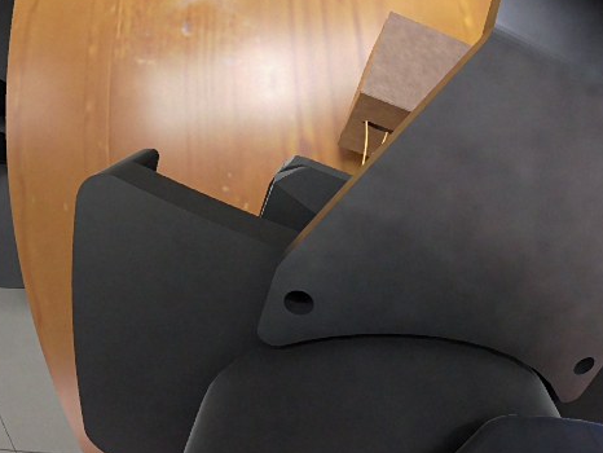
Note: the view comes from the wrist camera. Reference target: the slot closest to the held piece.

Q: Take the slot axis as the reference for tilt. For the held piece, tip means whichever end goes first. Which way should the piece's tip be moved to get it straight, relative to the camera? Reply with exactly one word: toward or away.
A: toward
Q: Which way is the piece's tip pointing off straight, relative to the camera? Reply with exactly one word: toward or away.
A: away
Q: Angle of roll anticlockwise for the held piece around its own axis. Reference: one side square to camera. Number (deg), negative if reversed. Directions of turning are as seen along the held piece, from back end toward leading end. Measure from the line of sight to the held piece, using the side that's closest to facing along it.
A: -23
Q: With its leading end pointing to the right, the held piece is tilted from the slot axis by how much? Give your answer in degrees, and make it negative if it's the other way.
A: -1
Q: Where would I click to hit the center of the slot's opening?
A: (389, 131)
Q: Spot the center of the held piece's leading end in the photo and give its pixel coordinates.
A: (389, 133)
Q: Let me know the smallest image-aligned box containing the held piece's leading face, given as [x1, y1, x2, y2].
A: [366, 120, 411, 145]
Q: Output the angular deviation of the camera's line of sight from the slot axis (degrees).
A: 61
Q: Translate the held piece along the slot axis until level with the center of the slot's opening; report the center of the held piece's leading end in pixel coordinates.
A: (389, 131)
